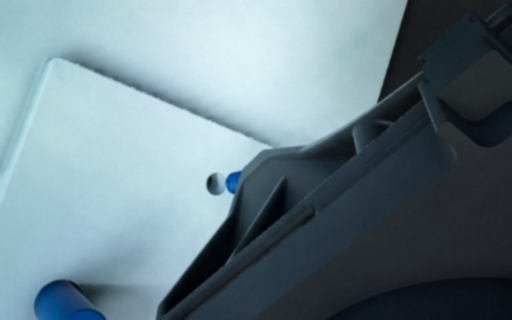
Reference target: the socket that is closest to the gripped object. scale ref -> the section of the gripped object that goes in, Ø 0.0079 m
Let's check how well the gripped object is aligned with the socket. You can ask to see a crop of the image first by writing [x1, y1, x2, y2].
[160, 110, 260, 210]
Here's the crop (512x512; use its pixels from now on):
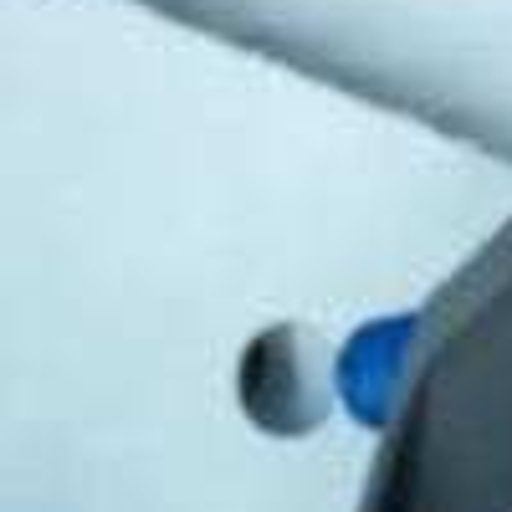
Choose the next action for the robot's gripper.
Tilt the gripped object's back end 12 degrees toward the bottom of the picture and 4 degrees nearer to the camera, pivoting on its leading end. Move the gripped object 0.001 m toward the bottom of the picture and 0.003 m further from the camera. Then slide it straight in.
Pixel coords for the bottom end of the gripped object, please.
(379, 375)
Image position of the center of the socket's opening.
(291, 378)
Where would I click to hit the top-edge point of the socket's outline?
(301, 321)
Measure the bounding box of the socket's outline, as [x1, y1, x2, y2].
[239, 321, 343, 435]
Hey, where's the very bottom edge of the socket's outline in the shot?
(281, 436)
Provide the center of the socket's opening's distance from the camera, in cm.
23.7 cm
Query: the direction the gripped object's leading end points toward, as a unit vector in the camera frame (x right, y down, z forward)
[-0.58, 0.14, 0.80]
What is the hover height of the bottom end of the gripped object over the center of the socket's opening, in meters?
0.020 m
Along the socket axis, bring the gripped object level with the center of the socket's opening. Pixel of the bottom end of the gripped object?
(256, 354)
